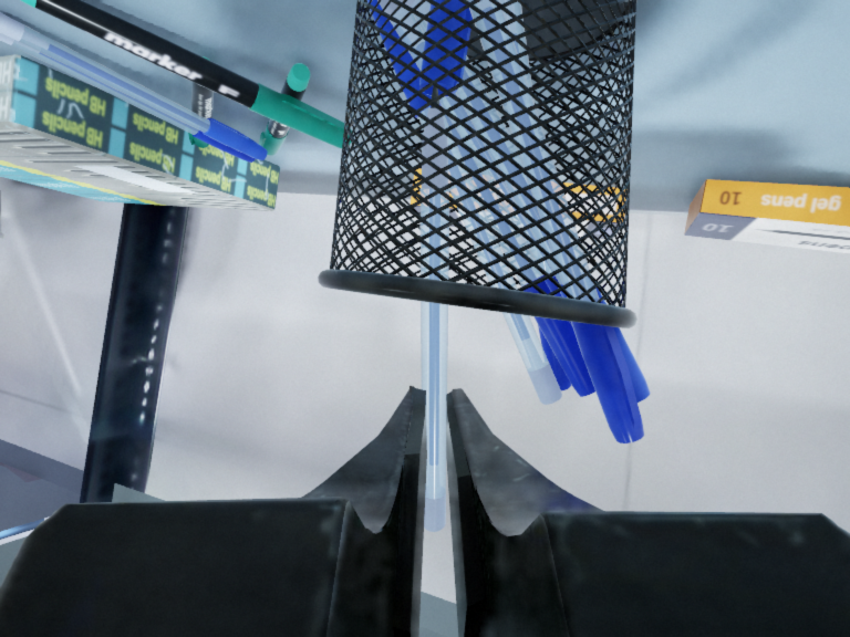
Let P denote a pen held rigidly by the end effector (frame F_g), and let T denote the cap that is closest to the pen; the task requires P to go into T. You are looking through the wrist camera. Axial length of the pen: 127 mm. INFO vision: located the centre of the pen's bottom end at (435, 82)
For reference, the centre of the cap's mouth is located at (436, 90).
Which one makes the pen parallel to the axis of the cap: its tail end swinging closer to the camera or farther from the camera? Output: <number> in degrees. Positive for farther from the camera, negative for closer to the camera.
-14.4
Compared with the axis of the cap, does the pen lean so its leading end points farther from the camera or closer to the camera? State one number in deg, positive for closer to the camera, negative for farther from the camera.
14.4
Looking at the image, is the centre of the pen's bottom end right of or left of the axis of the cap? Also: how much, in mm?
Left, 1 mm
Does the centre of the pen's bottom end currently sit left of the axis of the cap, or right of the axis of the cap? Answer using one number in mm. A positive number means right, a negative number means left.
-1
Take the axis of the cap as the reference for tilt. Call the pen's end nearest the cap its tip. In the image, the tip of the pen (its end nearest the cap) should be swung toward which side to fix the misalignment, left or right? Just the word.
right
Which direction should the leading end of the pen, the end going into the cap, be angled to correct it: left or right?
right
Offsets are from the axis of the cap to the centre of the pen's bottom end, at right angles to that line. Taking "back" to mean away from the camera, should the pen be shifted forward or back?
back
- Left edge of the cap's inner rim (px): (422, 88)
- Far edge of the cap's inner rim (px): (436, 96)
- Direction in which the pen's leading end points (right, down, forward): [0.00, -0.96, -0.29]
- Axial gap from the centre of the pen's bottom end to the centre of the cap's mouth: 2 mm
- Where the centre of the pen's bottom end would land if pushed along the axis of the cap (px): (436, 74)
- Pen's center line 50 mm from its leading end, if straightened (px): (407, 287)
